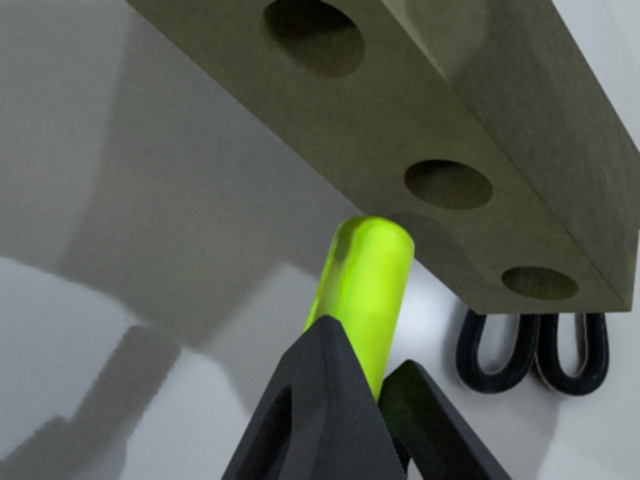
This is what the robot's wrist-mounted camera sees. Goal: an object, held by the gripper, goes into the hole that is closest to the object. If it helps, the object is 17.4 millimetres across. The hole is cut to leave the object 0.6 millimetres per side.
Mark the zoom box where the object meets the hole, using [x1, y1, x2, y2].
[270, 30, 640, 400]
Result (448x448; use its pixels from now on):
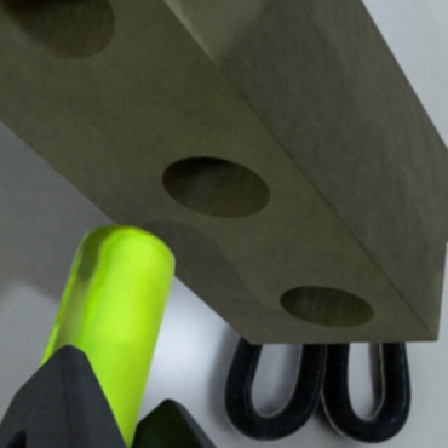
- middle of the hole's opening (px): (215, 188)
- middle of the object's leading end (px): (129, 249)
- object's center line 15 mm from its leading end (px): (107, 322)
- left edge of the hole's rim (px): (162, 175)
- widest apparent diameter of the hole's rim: 110 px
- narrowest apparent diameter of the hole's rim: 58 px
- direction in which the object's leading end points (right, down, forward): [0.28, -0.82, 0.50]
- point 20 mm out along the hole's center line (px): (190, 291)
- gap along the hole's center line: 11.4 mm
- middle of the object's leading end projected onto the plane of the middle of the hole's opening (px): (144, 196)
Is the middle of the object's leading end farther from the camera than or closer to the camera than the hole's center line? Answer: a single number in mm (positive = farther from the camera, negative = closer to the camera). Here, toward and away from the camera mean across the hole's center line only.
8.5
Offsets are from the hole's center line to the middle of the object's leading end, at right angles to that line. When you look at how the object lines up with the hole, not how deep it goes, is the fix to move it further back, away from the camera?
No
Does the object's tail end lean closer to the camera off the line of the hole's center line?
yes
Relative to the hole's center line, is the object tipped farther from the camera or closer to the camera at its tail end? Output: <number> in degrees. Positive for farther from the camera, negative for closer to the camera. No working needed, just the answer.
-6
